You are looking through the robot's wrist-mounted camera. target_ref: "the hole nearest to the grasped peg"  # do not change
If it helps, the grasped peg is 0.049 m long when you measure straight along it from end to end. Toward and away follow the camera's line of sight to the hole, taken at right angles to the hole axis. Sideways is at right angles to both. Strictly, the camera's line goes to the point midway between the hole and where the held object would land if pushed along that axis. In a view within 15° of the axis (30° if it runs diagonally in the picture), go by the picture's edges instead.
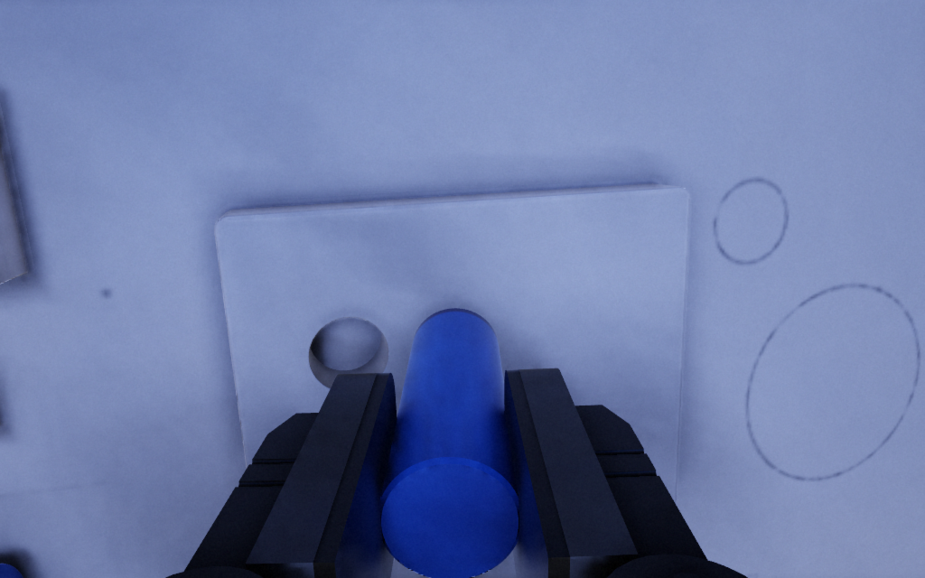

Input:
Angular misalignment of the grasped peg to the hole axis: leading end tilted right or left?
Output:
right
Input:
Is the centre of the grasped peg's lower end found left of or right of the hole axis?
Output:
right
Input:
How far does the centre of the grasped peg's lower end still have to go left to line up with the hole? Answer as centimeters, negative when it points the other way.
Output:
1.96
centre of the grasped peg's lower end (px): [455, 348]
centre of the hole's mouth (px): [349, 355]
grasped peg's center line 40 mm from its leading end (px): [452, 473]
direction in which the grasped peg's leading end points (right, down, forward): [0.00, -0.29, 0.96]
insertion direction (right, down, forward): [-0.24, -0.22, 0.94]
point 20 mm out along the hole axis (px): [357, 390]
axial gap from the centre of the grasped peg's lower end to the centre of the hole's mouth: 2.14 cm
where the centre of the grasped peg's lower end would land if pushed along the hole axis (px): [432, 318]
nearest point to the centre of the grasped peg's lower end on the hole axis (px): [357, 393]
